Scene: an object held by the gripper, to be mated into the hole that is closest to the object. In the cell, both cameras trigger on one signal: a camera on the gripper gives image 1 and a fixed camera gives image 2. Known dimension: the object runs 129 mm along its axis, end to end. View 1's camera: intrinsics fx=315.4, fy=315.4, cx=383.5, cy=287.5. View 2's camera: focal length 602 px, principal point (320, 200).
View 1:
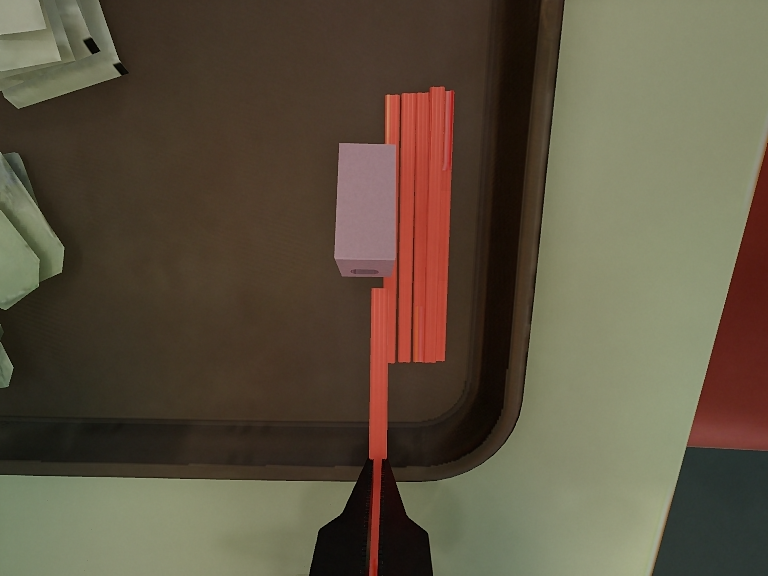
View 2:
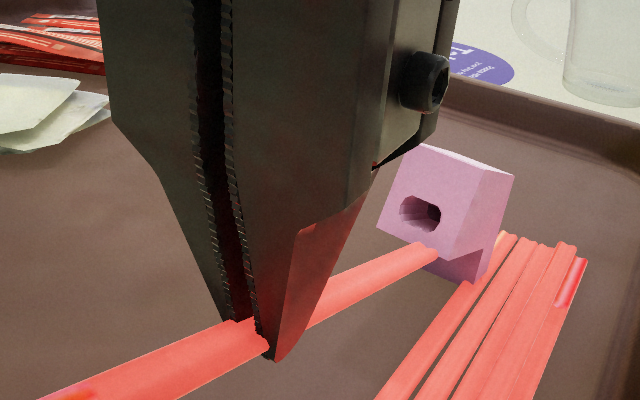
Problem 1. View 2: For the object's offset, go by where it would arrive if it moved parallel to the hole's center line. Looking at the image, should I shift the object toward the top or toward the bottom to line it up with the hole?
Shift it toward the top of the image.
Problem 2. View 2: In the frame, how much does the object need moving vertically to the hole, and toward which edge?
9 mm, toward the top edge
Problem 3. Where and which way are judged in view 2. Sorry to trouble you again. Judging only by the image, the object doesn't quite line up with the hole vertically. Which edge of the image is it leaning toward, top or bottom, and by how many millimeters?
Bottom, 9 mm
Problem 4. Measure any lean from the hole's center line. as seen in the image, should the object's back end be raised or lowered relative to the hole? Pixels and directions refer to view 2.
it should be raised.
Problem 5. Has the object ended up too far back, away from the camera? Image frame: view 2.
No
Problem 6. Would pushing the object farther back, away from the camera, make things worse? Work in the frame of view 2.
No
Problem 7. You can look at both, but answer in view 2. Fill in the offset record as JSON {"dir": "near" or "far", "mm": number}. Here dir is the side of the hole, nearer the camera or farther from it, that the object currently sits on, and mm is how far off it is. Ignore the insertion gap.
{"dir": "near", "mm": 1}
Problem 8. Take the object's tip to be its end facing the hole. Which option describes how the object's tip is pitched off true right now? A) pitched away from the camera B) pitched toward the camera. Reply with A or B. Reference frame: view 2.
B
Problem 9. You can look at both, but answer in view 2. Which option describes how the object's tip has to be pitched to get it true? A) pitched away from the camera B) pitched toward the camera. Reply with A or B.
A
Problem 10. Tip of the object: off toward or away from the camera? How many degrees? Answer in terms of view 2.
Toward, 2.5°
